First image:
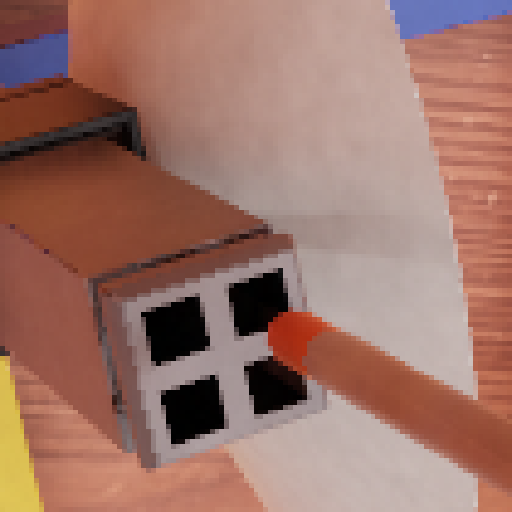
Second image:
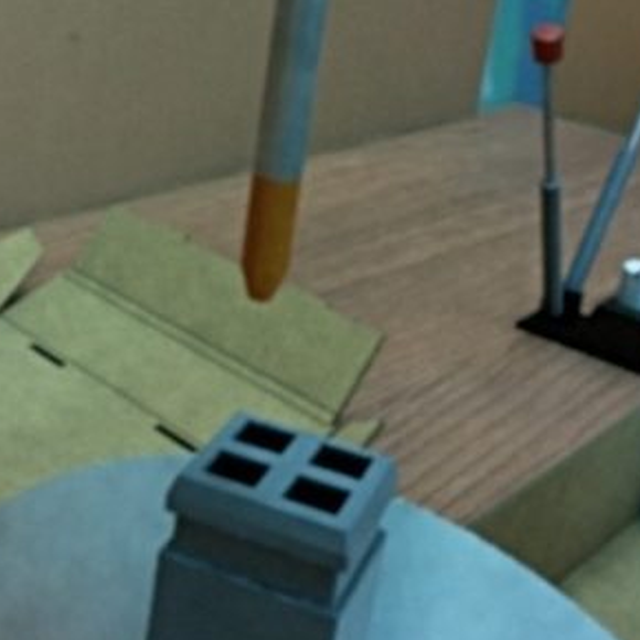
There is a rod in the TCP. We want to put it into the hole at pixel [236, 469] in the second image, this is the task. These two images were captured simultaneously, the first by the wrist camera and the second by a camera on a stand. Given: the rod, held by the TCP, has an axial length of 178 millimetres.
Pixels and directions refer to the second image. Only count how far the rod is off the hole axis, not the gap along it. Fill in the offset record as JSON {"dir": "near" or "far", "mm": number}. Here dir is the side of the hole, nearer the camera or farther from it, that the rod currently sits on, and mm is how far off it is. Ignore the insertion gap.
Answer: {"dir": "far", "mm": 6.5}

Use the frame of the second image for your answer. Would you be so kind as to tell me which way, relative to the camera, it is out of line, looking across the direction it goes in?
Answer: Away from the camera

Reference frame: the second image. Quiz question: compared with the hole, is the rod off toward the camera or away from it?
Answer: Away from it

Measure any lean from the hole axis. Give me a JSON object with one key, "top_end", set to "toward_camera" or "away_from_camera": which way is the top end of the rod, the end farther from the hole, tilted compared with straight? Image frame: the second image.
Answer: {"top_end": "away_from_camera"}

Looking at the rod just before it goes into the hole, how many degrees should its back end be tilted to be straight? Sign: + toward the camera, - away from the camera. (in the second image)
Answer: +3°
